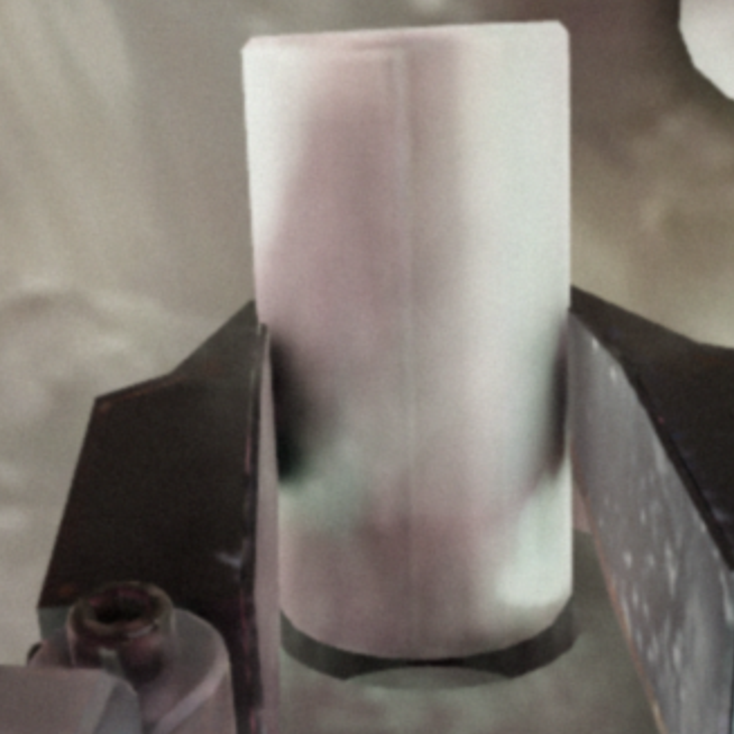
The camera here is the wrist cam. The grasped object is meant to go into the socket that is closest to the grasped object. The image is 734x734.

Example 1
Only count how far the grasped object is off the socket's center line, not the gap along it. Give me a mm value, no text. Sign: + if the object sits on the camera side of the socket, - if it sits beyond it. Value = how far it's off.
-1.5

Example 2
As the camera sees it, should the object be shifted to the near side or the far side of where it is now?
the near side

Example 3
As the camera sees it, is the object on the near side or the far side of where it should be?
the far side
